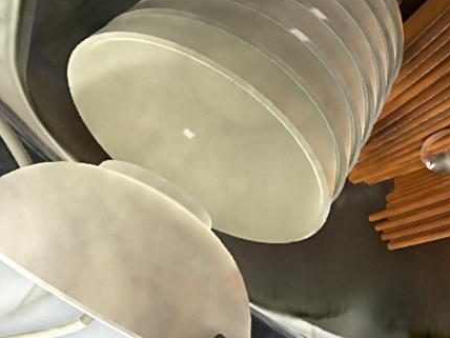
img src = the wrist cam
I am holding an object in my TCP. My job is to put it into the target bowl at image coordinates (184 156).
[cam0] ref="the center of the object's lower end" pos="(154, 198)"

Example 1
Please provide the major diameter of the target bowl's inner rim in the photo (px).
289 px
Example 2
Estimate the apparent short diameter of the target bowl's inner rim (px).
135 px
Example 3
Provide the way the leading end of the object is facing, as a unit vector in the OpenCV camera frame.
[0.46, -0.77, 0.45]
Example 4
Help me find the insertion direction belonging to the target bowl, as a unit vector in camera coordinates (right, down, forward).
[0.54, -0.72, 0.45]
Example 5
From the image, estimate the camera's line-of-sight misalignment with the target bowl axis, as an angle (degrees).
64°
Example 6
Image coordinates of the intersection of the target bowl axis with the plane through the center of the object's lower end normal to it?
(159, 192)
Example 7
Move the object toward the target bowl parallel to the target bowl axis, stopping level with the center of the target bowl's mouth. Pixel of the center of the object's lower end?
(178, 164)
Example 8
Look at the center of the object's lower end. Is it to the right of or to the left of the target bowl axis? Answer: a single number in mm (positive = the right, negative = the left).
-0.4
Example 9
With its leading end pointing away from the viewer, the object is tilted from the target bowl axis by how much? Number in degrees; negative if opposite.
0
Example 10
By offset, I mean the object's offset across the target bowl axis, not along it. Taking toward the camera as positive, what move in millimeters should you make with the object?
9.7 mm
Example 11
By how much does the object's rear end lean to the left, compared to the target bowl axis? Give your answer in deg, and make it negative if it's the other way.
-5
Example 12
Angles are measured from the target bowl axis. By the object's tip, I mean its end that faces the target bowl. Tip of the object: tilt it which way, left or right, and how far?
5° to the right
